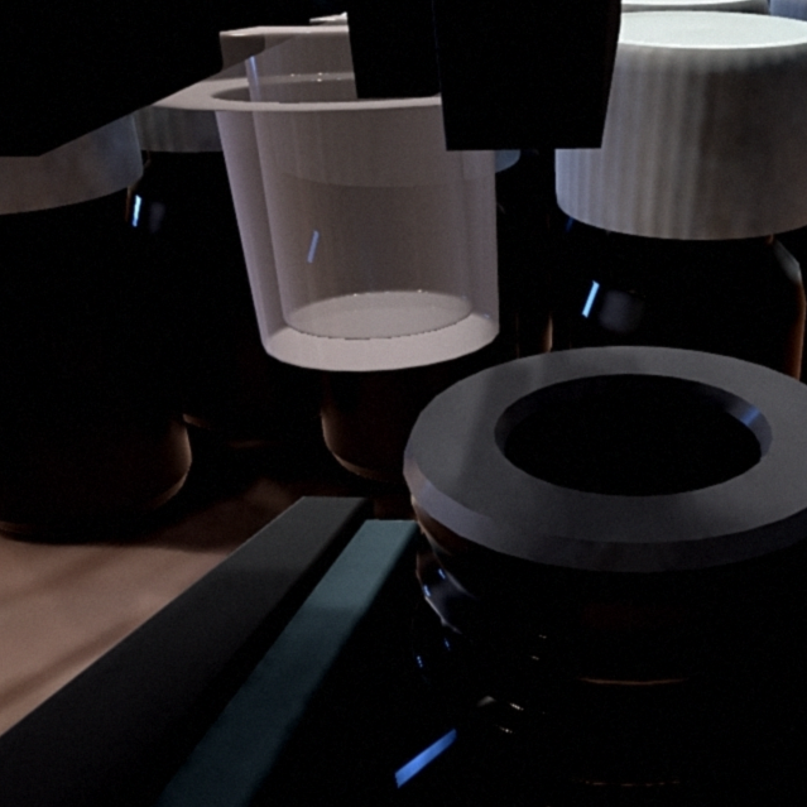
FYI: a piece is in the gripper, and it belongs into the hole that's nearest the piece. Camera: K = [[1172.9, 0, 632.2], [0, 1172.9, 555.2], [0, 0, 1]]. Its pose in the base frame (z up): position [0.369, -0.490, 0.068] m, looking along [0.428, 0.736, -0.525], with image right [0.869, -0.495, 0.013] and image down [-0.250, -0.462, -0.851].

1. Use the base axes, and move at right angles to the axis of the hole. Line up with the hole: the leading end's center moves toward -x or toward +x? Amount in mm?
+x, 7.7 mm
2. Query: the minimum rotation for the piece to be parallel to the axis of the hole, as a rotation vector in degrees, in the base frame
[5, -1, 0]
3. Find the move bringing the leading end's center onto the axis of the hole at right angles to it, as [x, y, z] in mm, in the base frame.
[7.7, -8.4, 0.0]
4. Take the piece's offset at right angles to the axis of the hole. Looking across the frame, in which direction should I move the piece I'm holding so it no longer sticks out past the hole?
To the right.
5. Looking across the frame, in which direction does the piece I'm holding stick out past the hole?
To the left.
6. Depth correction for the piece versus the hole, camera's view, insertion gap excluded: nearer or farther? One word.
nearer
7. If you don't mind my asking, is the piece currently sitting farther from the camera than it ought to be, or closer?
farther
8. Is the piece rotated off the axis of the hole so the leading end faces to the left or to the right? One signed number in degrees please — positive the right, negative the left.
1
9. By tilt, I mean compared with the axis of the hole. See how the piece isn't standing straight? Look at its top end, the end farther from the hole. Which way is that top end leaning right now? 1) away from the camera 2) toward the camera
1
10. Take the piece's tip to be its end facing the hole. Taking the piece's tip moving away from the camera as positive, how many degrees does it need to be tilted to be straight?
5°
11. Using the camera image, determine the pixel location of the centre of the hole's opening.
[633, 429]
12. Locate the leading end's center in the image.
[383, 337]
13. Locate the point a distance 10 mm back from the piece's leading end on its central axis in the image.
[355, 88]
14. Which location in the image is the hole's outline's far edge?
[619, 377]
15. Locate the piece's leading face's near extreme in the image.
[372, 372]
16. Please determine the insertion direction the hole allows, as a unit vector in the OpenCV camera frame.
[-0.01, 0.85, 0.53]
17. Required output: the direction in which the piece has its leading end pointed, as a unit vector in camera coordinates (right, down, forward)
[0.02, 0.89, 0.45]
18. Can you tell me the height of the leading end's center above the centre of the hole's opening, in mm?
2.6 mm
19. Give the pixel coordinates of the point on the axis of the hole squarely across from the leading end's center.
[634, 371]
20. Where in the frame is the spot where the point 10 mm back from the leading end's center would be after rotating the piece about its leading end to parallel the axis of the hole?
[357, 91]
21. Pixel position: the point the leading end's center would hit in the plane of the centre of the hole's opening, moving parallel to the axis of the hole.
[389, 392]
